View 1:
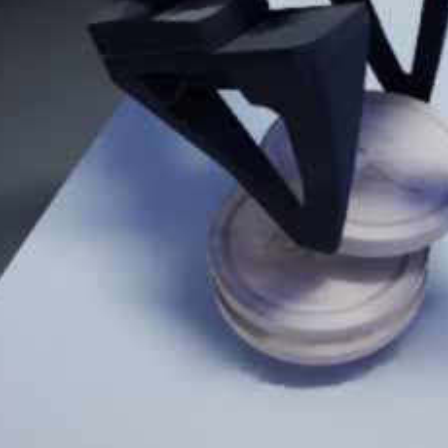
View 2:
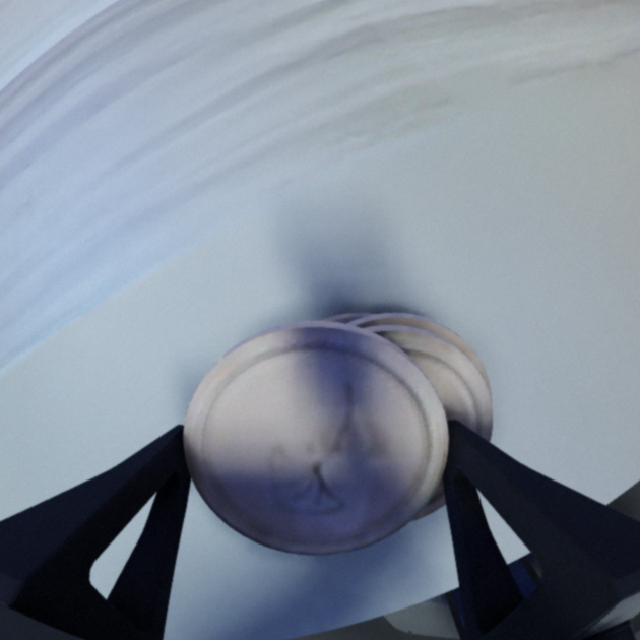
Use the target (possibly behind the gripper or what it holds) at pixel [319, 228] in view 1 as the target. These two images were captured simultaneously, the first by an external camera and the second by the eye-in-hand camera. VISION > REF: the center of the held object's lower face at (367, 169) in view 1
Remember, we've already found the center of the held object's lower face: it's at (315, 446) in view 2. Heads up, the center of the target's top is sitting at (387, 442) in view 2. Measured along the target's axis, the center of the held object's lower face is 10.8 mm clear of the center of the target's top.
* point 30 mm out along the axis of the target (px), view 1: (321, 165)
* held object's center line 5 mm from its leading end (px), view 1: (368, 158)
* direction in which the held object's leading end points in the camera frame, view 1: [0.19, 0.81, 0.56]
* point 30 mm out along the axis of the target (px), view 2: (405, 493)
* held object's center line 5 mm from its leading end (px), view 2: (315, 454)
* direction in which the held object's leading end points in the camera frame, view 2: [0.01, -0.17, 0.99]
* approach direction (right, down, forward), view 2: [0.00, -0.17, 0.99]
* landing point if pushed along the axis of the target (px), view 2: (315, 431)
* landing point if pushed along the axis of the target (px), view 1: (365, 190)
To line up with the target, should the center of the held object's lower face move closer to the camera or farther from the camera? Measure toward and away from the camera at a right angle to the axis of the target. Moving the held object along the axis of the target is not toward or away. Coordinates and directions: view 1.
closer
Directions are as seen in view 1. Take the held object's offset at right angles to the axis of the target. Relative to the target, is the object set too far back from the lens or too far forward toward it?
Too far back from the lens, 19.7 mm.
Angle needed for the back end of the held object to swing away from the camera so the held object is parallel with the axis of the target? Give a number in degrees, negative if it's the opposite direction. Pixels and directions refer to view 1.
-1
